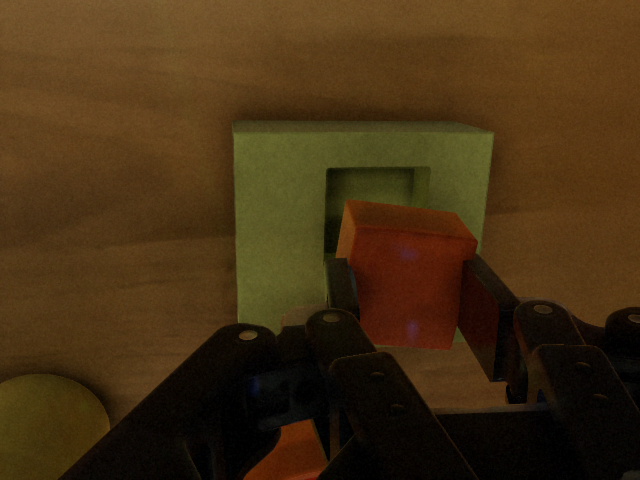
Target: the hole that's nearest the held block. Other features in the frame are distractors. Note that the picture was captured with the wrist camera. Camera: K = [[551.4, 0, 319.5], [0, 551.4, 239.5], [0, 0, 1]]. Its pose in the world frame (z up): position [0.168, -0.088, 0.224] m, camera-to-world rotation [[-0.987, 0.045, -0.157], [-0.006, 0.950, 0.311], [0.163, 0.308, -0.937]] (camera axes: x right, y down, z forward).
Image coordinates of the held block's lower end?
[391, 256]
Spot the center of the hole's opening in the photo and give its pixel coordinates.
[376, 218]
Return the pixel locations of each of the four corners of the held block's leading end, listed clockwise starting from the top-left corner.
[345, 197], [456, 212], [433, 310], [328, 298]
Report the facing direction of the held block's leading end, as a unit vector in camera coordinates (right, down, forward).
[-0.04, -0.35, 0.94]
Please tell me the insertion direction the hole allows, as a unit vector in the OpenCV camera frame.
[-0.16, -0.31, 0.94]
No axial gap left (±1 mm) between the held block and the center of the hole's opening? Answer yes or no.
no
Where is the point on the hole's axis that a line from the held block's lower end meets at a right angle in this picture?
[389, 232]
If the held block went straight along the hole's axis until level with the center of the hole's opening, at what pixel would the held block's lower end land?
[378, 241]
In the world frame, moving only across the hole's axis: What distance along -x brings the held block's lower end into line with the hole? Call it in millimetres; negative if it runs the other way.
-0.9
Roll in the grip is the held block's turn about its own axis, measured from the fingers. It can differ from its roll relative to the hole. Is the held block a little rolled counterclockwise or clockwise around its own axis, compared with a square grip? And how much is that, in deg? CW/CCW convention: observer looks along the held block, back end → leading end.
clockwise, 10°
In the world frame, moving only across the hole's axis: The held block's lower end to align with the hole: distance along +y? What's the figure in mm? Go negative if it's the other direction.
-8.6
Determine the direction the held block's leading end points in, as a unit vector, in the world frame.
[-0.12, -0.04, -0.99]
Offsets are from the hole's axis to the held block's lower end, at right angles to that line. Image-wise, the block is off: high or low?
Low
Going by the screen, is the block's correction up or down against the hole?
The correction is up on the screen.
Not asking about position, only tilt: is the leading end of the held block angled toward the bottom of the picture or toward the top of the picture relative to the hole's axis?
up
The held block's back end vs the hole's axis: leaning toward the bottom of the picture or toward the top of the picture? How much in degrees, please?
down, 2°
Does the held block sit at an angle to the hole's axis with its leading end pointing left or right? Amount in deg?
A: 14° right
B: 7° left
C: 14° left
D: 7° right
D
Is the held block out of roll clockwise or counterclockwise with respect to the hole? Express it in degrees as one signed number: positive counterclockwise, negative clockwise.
-7
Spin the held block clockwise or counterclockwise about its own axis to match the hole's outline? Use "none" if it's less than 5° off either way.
counterclockwise
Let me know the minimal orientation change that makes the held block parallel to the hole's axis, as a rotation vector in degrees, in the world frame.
[2, -7, 0]
